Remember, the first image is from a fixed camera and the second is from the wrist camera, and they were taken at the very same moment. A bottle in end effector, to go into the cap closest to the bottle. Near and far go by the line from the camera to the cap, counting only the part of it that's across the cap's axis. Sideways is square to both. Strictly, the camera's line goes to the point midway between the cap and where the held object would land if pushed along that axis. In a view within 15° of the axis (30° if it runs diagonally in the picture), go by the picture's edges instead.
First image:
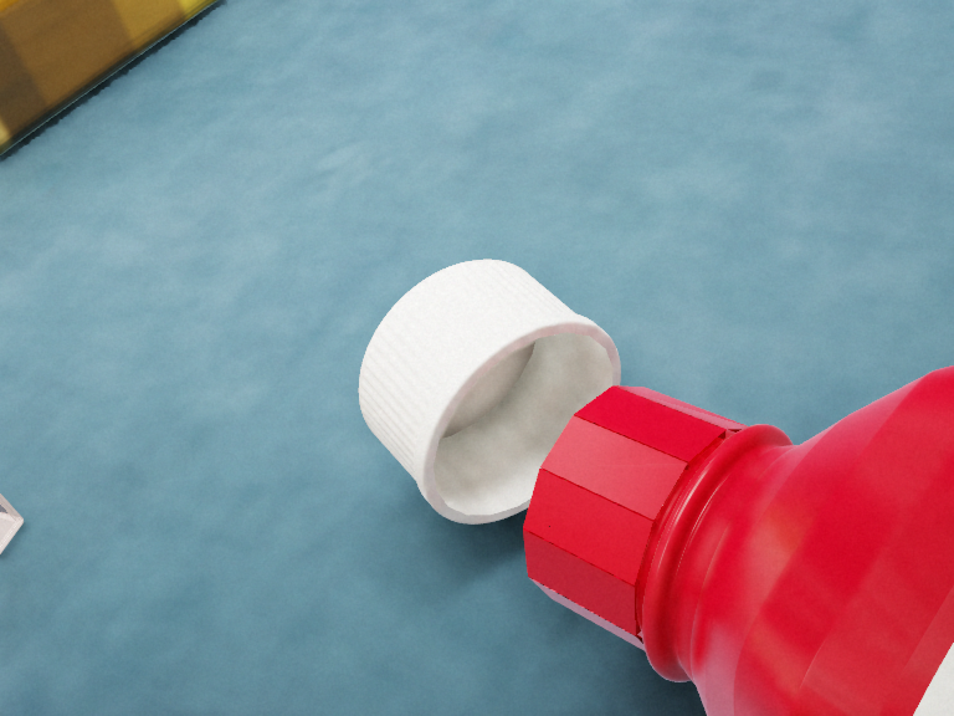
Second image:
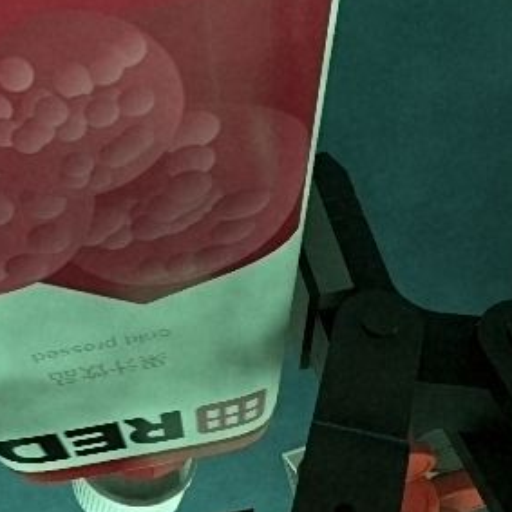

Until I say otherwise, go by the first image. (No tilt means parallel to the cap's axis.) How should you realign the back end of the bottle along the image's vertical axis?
Tilt it down
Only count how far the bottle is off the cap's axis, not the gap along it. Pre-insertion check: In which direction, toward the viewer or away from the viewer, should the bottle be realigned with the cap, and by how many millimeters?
Away from the viewer, 2 mm
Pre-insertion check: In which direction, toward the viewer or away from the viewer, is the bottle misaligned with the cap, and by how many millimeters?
Toward the viewer, 2 mm
